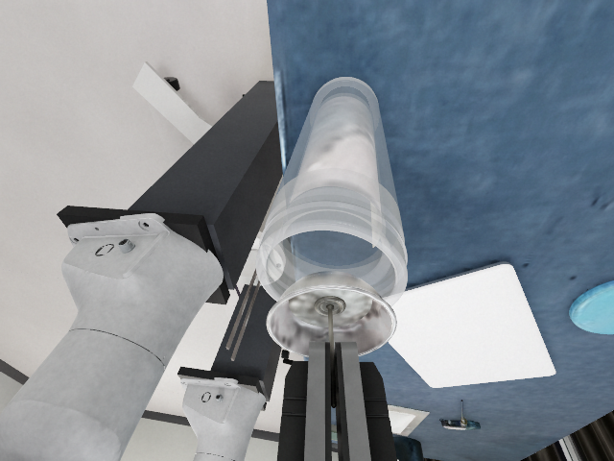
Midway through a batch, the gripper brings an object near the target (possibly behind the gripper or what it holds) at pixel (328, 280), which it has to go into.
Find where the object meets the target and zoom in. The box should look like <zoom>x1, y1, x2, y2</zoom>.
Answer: <zoom>210, 190, 460, 440</zoom>
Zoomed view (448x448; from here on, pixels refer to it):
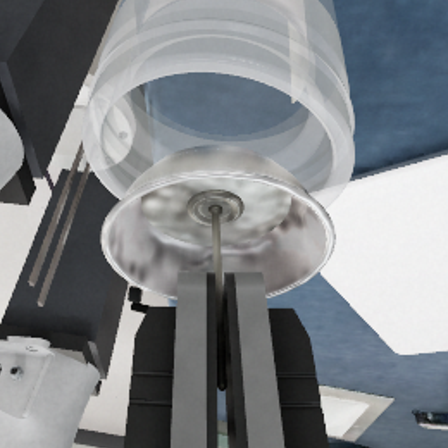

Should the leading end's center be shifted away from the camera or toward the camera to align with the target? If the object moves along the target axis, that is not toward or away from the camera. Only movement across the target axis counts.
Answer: Toward

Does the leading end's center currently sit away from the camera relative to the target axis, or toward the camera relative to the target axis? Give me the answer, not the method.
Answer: Away
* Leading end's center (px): (214, 189)
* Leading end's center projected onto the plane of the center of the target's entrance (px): (216, 172)
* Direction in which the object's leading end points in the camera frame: [0.03, -0.64, 0.77]
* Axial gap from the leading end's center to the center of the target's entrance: 5 mm
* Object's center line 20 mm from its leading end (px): (217, 272)
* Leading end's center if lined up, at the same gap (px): (210, 179)
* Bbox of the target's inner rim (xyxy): [98, 73, 335, 228]

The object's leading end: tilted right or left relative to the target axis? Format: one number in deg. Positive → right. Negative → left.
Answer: -7

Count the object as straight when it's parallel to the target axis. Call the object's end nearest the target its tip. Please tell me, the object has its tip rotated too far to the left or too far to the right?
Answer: Too far to the left.

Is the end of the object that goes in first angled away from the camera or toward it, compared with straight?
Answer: away

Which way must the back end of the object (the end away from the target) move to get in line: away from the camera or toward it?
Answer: Away from the camera
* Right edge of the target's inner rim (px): (332, 178)
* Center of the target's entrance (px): (212, 162)
